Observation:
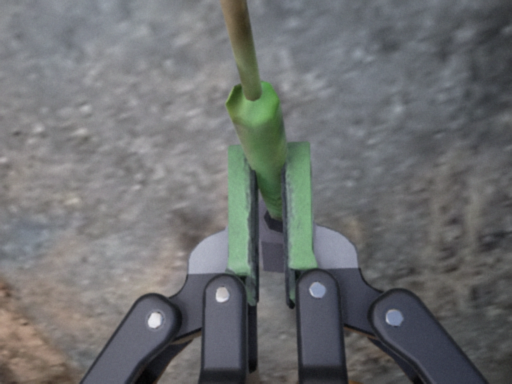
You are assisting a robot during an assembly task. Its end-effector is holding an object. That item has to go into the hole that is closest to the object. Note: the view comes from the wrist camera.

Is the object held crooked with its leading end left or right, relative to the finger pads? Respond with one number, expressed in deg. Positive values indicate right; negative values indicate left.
0

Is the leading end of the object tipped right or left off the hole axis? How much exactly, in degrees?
4° right

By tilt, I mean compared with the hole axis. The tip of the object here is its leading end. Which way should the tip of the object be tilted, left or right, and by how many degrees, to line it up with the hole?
Left, 4 degrees

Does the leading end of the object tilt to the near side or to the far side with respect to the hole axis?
far side

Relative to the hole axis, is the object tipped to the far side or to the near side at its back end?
near side

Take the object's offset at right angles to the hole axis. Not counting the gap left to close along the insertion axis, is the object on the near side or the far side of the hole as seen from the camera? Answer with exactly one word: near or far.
far
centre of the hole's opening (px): x=281, y=217
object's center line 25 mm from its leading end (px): x=277, y=190
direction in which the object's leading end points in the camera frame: [0.13, 0.30, 0.94]
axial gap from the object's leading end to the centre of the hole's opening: 2.5 mm
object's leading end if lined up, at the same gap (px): x=281, y=214
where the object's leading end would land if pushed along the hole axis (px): x=281, y=210
